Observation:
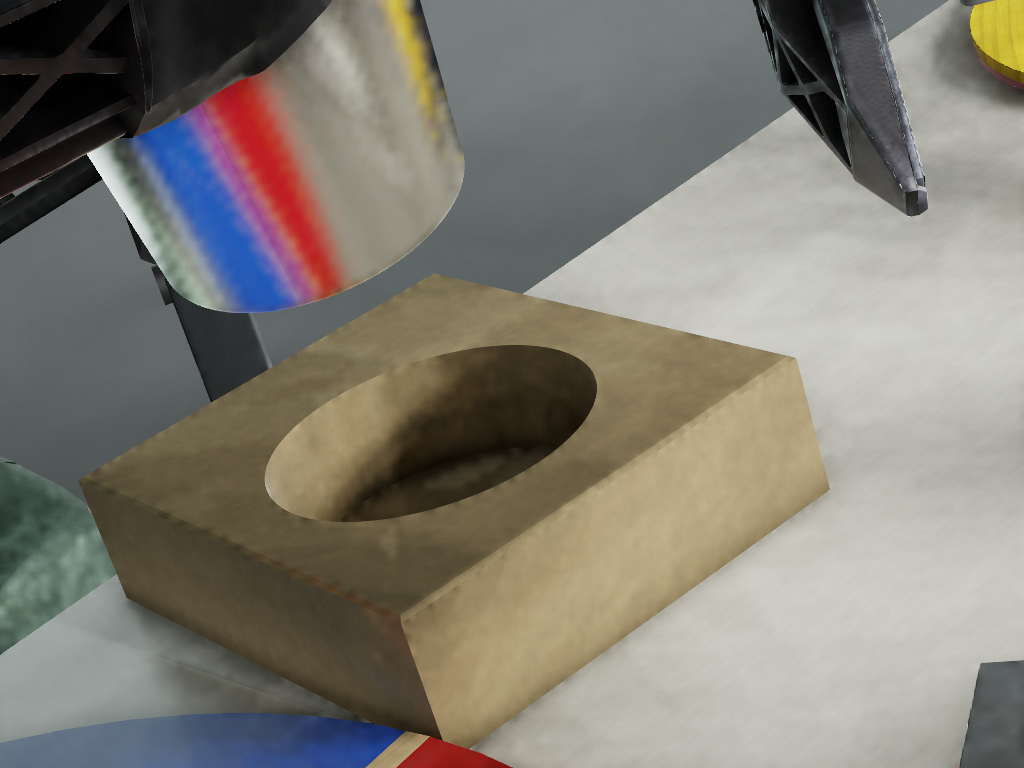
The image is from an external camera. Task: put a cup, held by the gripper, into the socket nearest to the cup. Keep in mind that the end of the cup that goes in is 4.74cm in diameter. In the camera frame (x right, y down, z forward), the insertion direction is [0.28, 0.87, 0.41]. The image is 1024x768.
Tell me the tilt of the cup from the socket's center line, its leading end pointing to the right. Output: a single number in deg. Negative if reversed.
4
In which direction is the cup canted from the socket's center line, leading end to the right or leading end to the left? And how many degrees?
Right, 4°
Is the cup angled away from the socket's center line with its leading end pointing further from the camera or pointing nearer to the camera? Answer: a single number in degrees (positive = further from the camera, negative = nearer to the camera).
12
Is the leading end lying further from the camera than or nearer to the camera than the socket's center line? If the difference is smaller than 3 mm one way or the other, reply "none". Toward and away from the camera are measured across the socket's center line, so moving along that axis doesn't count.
Nearer
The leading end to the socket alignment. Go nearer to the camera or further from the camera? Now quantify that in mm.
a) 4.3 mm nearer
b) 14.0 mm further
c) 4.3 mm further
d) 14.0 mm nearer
c
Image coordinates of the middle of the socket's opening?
(429, 428)
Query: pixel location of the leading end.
(315, 214)
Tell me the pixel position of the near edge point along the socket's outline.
(456, 501)
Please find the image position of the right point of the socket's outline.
(593, 372)
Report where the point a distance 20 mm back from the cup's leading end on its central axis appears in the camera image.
(262, 96)
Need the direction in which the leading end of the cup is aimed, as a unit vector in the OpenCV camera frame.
[0.31, 0.75, 0.59]
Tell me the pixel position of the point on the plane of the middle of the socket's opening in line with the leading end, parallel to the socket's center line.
(397, 452)
